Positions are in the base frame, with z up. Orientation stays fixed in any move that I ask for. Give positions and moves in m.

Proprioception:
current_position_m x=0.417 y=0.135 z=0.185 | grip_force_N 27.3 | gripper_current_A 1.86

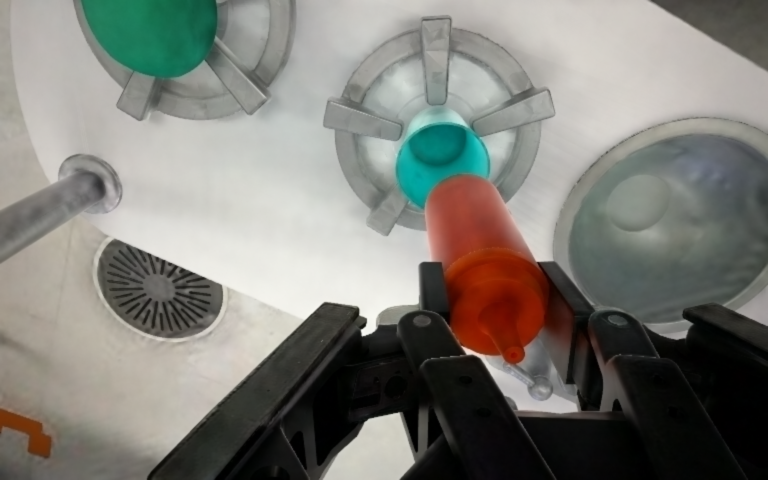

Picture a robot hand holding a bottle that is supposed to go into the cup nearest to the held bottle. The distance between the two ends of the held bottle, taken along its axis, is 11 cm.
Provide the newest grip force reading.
27.3 N
